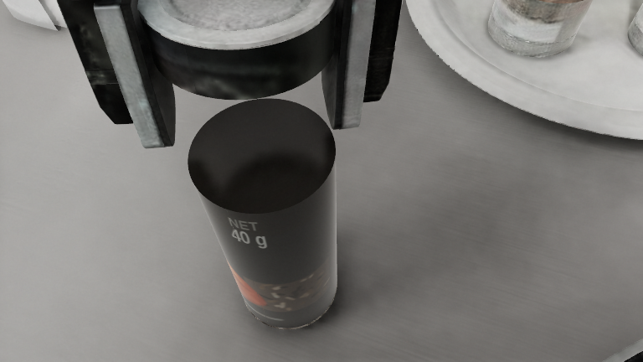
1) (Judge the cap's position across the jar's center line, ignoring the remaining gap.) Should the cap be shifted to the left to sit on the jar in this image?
Yes

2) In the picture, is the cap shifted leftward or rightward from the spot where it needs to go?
It's shifted rightward.

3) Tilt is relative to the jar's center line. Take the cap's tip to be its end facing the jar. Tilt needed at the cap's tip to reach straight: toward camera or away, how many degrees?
Away, 3°

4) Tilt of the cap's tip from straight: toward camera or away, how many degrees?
Toward, 3°

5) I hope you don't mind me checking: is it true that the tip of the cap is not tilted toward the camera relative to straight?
No

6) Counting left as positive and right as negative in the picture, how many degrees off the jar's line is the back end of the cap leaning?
-3°

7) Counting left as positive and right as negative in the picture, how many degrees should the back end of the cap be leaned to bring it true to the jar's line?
3°

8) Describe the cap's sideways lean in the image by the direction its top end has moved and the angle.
Right, 3°

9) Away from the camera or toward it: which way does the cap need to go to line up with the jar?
toward
